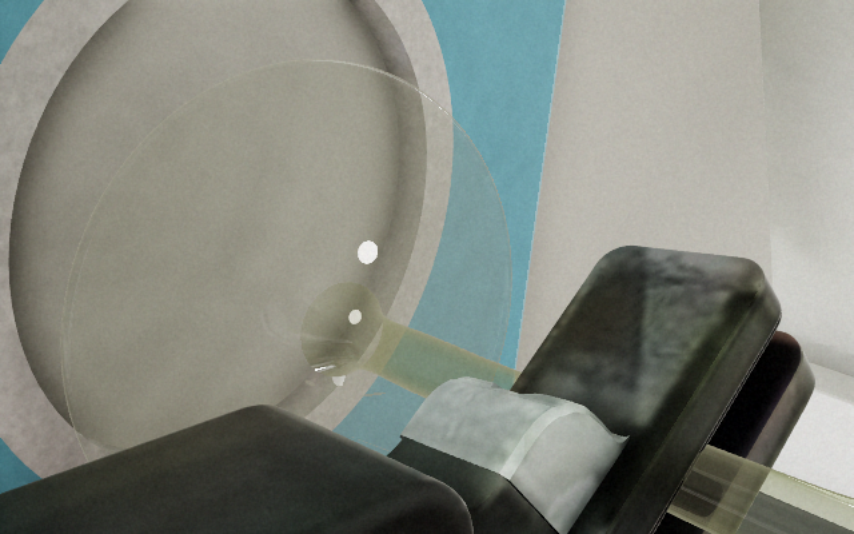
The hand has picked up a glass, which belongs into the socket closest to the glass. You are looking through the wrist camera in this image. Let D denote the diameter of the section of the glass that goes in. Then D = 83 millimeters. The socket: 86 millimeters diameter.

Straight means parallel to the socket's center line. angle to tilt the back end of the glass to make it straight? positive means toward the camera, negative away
-14.7°
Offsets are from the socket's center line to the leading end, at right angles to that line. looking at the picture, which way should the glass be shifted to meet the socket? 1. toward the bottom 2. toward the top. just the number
2
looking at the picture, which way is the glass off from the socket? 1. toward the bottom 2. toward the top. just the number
1
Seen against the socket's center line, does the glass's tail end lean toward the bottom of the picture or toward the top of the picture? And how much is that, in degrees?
1.1° up
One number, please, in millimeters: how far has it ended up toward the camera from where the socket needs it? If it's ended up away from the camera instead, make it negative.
-9 mm
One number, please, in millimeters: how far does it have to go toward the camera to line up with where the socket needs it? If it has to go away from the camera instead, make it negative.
+9 mm
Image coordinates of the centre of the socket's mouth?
(256, 221)
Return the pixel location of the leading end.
(314, 317)
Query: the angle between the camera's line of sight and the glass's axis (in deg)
34.7
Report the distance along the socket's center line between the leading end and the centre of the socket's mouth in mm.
12 mm
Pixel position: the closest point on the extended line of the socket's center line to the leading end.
(307, 240)
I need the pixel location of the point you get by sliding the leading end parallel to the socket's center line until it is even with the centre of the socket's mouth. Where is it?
(265, 295)
